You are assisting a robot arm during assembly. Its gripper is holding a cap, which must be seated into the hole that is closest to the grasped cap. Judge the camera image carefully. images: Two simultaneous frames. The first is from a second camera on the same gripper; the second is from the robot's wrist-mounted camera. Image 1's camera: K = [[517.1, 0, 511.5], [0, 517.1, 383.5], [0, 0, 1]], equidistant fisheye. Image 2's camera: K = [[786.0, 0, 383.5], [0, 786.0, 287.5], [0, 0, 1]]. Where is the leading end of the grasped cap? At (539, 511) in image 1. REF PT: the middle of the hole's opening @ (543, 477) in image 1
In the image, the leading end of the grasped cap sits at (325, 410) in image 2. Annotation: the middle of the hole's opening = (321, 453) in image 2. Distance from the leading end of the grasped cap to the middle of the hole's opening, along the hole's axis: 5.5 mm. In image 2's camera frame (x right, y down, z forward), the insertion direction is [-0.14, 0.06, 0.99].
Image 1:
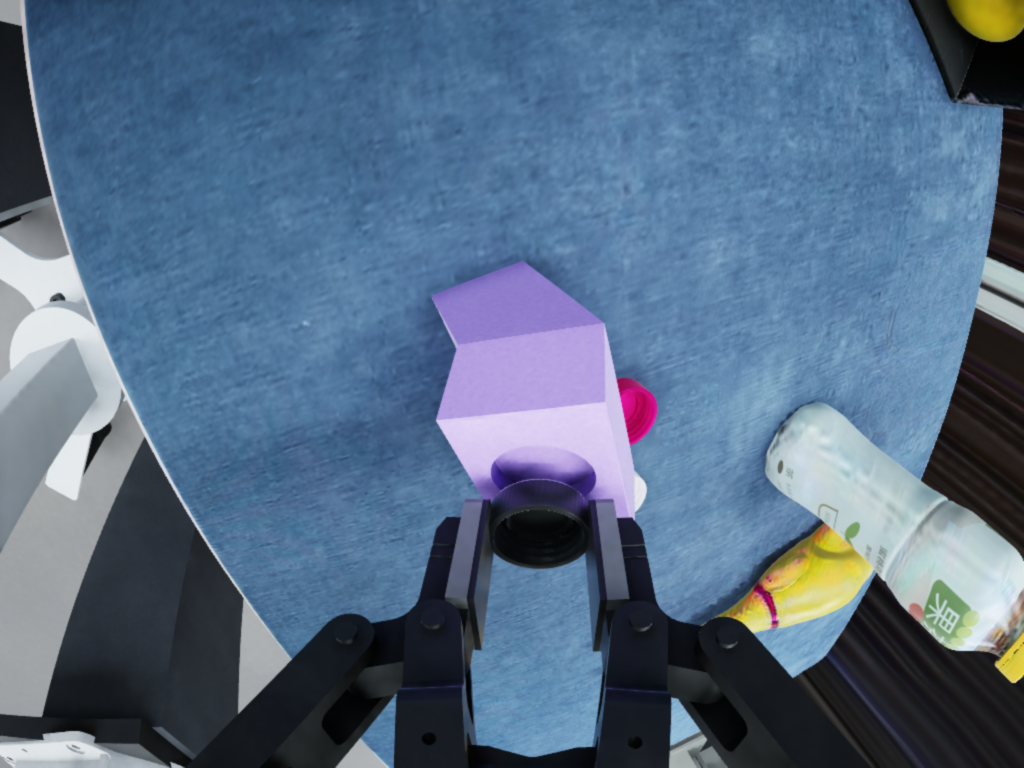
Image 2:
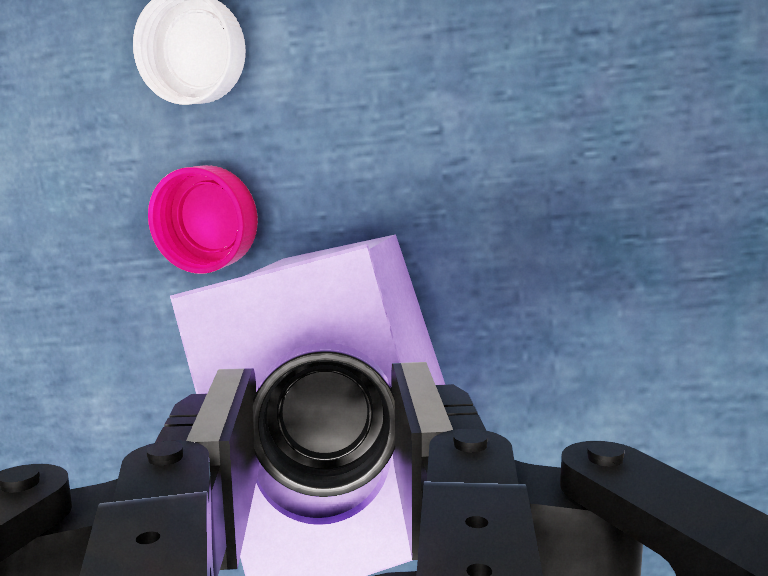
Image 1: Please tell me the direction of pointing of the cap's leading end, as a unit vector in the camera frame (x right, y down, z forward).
[0.05, -0.57, 0.82]

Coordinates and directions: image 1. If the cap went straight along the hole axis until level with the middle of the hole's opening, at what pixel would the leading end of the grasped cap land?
(541, 495)

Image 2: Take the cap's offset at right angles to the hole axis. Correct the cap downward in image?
Yes

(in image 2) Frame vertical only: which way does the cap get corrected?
Toward the bottom

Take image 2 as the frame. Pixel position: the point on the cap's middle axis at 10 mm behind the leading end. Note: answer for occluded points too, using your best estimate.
(324, 424)

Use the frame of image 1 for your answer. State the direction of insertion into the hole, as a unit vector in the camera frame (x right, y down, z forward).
[0.12, -0.71, 0.69]

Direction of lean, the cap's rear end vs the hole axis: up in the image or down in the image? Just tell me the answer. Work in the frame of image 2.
down

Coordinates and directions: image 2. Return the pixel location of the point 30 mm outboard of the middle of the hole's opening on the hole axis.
(332, 478)

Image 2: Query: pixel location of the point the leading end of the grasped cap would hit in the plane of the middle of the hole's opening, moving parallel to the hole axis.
(323, 407)

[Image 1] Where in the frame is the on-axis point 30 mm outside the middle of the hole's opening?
(532, 575)

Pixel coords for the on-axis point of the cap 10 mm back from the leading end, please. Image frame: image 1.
(539, 538)

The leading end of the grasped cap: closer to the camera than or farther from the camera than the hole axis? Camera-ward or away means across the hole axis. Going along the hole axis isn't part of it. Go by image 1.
farther

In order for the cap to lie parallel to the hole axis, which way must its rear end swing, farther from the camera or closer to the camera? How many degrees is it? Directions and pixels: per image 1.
farther, 11°

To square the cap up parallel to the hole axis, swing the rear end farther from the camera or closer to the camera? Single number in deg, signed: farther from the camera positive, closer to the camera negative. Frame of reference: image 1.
11

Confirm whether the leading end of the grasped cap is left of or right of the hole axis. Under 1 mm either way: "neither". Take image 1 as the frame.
neither

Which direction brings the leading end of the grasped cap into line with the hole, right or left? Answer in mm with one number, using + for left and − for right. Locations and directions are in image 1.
0.0
